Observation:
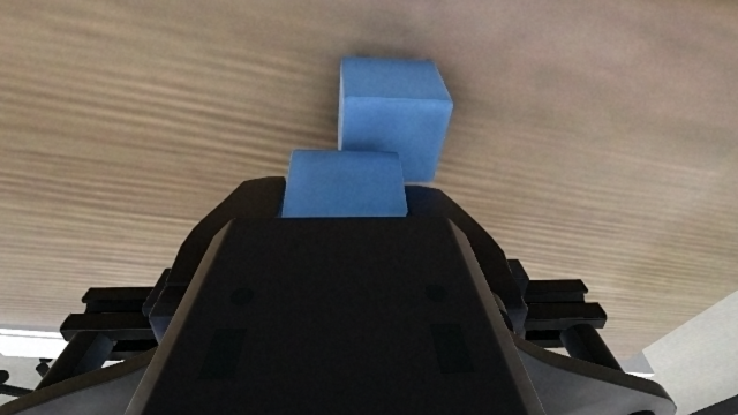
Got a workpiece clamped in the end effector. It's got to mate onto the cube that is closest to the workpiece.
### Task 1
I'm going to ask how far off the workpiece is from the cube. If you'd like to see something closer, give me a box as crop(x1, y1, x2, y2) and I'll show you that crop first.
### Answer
crop(230, 0, 540, 310)
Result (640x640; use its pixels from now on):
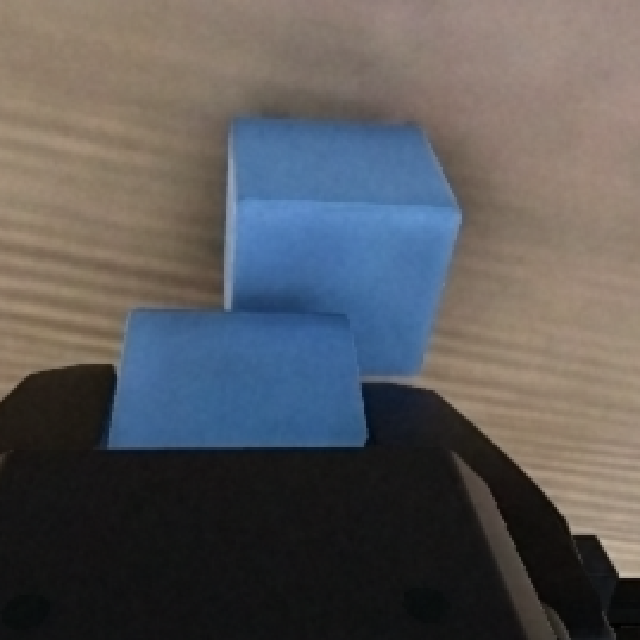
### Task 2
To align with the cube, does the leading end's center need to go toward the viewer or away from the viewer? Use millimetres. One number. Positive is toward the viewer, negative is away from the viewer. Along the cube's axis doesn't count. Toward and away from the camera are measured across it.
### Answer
10
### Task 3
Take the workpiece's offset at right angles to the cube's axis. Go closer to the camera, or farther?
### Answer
Closer.
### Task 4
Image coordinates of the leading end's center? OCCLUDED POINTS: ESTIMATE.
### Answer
[237, 386]
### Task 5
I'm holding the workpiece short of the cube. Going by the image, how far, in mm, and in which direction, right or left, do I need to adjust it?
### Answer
15 mm, right
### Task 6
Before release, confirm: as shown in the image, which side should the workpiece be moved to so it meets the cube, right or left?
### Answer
Right
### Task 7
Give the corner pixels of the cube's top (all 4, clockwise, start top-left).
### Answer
[234, 202], [466, 213], [420, 382], [226, 378]
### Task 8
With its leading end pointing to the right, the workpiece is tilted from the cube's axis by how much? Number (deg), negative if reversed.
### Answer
0.7
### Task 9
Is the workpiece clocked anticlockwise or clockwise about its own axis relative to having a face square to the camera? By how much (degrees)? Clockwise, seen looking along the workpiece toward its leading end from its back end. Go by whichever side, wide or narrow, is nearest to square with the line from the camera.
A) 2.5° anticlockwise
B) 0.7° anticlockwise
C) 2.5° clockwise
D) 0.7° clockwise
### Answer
C
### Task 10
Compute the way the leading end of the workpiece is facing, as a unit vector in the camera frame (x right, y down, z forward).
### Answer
[-0.05, -0.74, 0.67]
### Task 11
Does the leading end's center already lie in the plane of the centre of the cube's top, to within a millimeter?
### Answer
no
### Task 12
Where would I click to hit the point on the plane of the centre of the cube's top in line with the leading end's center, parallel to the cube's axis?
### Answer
[237, 367]
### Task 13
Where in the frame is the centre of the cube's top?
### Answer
[337, 302]
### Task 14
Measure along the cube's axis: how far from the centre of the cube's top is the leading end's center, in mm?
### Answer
4 mm
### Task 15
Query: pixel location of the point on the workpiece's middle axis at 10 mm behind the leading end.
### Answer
[238, 438]
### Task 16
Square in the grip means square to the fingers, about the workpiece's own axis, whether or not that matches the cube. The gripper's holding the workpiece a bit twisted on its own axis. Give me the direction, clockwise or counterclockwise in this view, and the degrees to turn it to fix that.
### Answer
Counterclockwise, 2.5°
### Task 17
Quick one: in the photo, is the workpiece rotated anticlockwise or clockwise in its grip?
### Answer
It's rotated clockwise in its grip.
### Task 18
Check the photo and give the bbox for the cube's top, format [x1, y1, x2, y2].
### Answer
[226, 202, 466, 382]
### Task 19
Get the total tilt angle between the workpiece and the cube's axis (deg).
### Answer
2.3°
